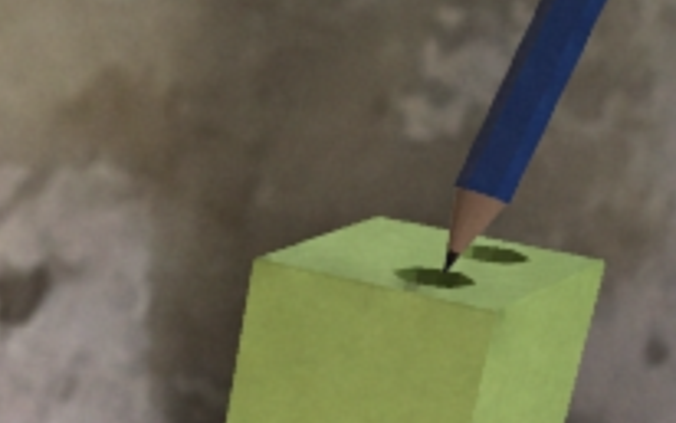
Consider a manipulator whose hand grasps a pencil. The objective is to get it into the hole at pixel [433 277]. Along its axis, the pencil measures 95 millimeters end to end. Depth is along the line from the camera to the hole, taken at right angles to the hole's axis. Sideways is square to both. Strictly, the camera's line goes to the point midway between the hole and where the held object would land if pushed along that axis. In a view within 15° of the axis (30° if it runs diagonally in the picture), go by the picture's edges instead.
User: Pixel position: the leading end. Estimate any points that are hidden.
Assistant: (444, 272)
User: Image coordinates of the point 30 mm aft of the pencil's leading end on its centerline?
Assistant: (547, 55)
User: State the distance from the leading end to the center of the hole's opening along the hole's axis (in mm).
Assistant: 3 mm
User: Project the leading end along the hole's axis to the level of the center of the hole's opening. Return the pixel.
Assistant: (440, 291)
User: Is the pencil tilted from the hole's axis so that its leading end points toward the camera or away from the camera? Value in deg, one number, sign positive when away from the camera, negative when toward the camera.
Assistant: -14
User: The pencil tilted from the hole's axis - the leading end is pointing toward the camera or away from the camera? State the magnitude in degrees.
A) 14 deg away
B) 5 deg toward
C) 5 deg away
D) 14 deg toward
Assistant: D
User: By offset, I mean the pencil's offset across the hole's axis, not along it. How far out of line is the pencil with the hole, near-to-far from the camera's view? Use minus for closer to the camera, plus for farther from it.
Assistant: -7 mm
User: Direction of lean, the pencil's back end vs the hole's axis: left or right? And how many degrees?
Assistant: right, 13 deg
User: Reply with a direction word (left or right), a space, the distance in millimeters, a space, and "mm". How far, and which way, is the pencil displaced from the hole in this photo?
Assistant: right 1 mm
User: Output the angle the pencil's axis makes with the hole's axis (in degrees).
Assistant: 18 deg
